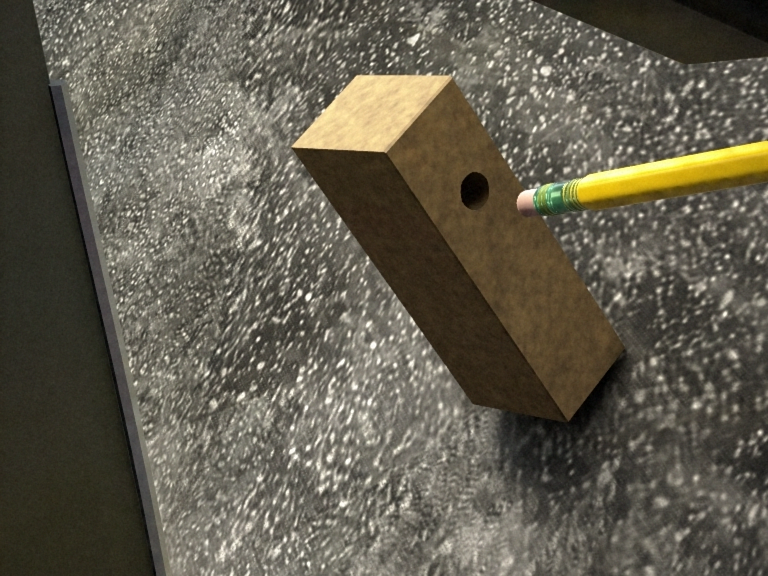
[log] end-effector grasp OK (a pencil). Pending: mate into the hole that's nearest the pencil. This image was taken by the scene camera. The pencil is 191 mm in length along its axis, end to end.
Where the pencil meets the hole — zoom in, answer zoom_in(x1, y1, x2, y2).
zoom_in(420, 80, 680, 340)
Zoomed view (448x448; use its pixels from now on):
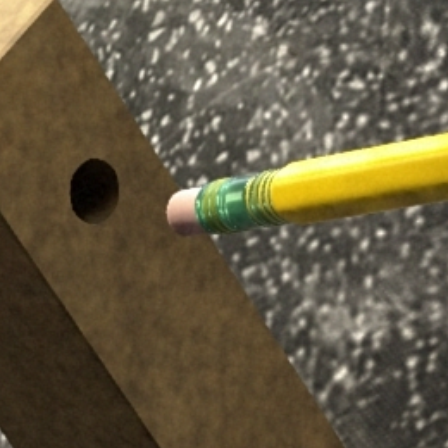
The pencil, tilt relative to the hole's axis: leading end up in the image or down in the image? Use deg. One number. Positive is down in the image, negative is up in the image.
9
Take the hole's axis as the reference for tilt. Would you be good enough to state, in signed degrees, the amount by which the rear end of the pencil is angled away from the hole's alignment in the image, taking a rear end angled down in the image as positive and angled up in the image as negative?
-9°
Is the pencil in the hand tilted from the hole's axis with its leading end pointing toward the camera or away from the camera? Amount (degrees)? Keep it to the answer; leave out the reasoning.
7° away
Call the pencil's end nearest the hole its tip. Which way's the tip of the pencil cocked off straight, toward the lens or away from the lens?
Away
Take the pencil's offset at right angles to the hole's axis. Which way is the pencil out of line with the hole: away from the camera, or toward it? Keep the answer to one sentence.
It is out of line away from the camera.
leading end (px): (182, 214)
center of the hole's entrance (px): (94, 191)
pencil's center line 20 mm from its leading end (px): (274, 197)
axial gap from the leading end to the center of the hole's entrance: 16 mm
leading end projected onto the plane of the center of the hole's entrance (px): (105, 208)
